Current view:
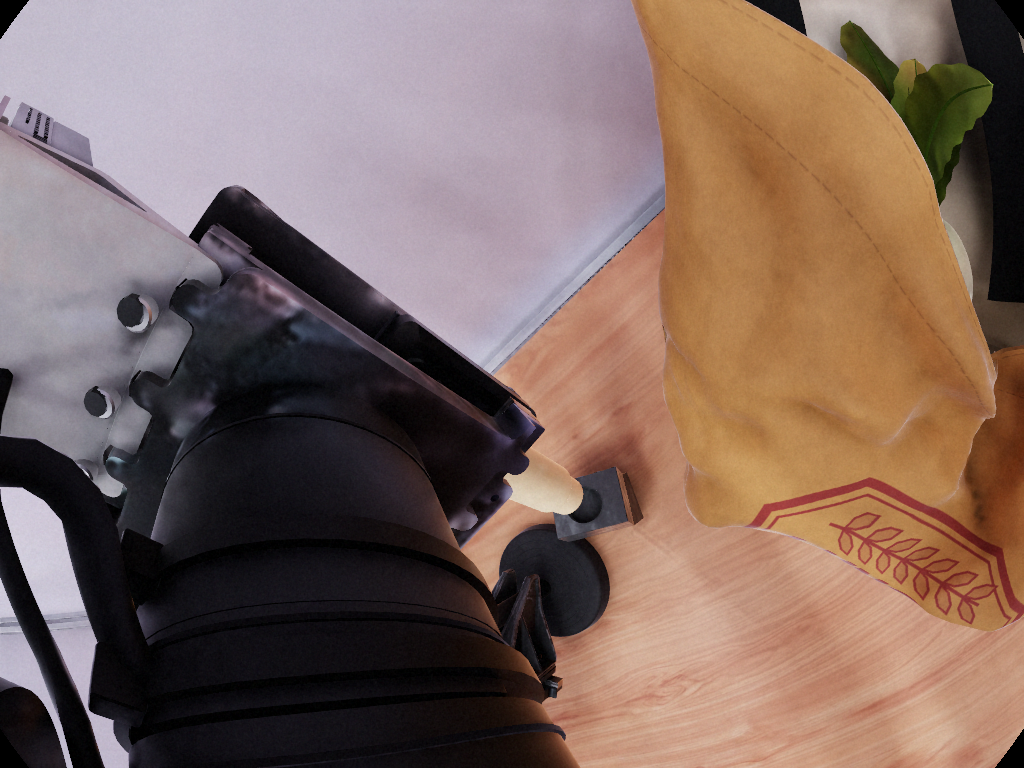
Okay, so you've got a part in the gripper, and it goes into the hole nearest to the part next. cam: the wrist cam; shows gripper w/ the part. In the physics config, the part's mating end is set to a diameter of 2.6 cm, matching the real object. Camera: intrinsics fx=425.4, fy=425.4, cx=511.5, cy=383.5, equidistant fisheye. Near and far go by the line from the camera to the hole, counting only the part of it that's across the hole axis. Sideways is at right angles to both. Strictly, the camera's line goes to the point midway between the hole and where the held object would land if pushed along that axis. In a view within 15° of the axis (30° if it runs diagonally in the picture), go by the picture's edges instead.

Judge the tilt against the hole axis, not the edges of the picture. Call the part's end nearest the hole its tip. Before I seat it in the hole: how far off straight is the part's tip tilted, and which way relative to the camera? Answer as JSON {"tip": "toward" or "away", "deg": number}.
{"tip": "toward", "deg": 13}
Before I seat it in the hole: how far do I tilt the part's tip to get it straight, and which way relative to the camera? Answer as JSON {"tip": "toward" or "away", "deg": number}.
{"tip": "away", "deg": 13}
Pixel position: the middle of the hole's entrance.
(583, 504)
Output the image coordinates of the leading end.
(567, 496)
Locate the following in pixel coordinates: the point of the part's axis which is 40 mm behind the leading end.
(533, 479)
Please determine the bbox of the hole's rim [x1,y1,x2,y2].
[566, 486, 602, 523]
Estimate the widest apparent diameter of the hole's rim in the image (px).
38 px
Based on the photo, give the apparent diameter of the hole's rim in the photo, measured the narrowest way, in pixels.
35 px
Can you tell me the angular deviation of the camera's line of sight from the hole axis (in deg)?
19 degrees
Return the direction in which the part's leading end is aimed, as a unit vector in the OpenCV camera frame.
[0.61, 0.45, 0.66]
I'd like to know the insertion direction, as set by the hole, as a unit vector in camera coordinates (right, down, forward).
[0.43, 0.41, 0.80]
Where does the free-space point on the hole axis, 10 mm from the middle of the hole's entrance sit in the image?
(579, 502)
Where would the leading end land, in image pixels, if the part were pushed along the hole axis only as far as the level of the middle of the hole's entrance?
(581, 504)
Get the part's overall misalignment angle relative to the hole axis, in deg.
13 degrees
